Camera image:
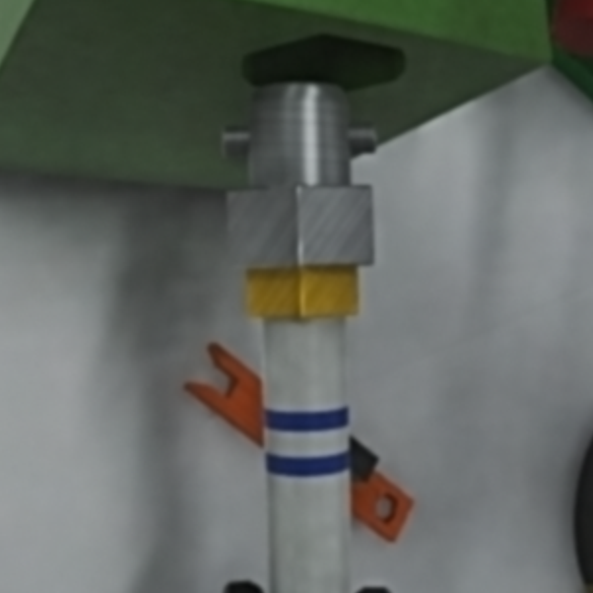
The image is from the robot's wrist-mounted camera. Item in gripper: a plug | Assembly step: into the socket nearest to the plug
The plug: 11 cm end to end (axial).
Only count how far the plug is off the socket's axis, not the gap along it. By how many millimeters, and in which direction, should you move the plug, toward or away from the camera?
1.7 mm toward the camera

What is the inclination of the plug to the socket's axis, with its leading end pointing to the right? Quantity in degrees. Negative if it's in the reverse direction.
0

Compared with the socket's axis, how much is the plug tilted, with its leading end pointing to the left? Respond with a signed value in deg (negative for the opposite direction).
0

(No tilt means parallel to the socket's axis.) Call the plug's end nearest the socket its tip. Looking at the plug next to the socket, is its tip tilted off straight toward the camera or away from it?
Its tip is tilted off toward the camera.

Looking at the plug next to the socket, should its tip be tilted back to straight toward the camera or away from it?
Its tip should be tilted back away from the camera.

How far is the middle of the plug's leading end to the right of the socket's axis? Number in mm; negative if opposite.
-4.2

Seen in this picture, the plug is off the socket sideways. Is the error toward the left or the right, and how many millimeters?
Toward the left, 4.2 mm

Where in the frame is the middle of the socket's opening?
(323,67)

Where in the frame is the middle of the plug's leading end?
(297,90)

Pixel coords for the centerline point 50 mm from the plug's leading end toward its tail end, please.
(305,405)

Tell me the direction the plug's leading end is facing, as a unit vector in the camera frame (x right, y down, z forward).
[-0.03, -1.00, -0.02]

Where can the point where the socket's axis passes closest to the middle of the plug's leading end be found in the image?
(324,85)

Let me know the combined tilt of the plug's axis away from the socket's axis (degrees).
10°
